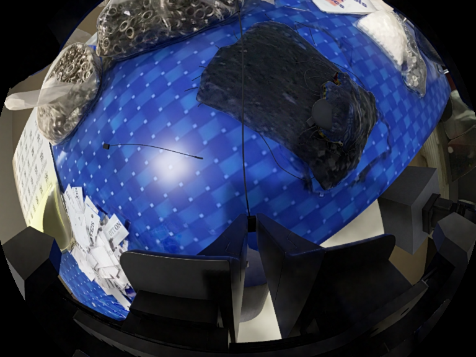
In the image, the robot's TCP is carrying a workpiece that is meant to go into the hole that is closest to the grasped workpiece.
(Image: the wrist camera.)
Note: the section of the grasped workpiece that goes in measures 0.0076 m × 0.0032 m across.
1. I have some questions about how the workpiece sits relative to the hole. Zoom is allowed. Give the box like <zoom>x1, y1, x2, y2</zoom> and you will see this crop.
<zoom>200, 190, 310, 300</zoom>
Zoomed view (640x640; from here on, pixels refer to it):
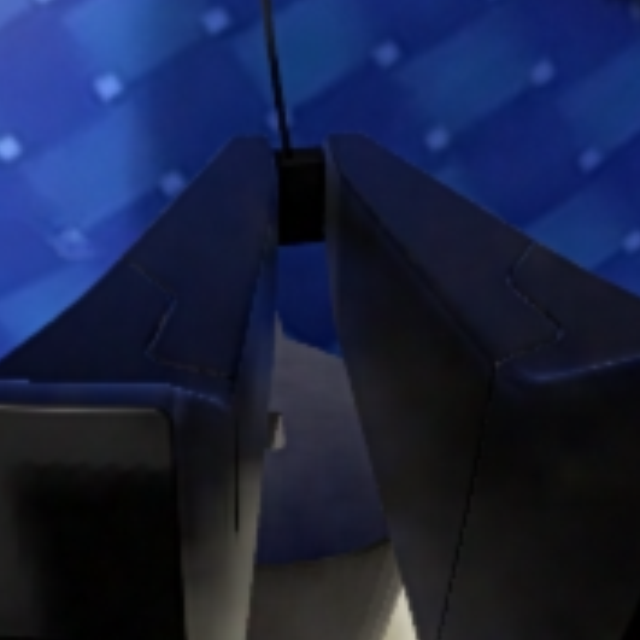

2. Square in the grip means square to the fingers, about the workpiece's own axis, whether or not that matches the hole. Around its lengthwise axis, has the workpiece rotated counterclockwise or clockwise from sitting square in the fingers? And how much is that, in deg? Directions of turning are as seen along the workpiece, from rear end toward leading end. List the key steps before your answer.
Across its leading end, its midline runs from [265, 241] to [326, 235]
Square in the fingers, that would run from [264, 239] to [327, 237]
So it's rolled about 5° counterclockwise
Final answer: counterclockwise, 5 degrees

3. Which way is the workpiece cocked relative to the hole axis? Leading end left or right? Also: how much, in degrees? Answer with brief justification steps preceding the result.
Leading end at [296, 238]
20 mm back along its center line: [299, 80]
If it were straight, that would be at [328, 68]
The difference has a component of 26.1 px left
At about 9.55 px/mm, that's 26.1 / 9.55 = 2.7 mm
Its rear end leans asin(2.7 / 20) = 8° that way, so its leading end points right
Final answer: right, 8 degrees

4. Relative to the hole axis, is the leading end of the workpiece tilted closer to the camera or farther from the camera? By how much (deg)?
farther, 14 degrees

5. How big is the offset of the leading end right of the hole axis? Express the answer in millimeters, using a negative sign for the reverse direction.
3.2

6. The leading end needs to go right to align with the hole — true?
no

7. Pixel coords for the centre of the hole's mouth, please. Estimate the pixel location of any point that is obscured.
[230, 424]

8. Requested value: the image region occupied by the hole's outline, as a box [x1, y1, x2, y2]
[177, 401, 283, 449]

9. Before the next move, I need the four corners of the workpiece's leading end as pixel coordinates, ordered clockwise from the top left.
[263, 233], [324, 227], [329, 243], [267, 249]

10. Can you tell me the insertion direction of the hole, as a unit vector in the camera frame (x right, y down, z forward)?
[-0.15, 0.98, 0.10]

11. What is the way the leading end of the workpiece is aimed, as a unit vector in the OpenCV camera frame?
[0.02, 0.95, 0.32]

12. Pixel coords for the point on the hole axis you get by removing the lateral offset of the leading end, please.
[267, 234]

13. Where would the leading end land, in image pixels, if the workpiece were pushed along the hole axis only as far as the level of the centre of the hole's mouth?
[257, 428]

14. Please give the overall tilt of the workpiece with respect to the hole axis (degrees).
16 degrees
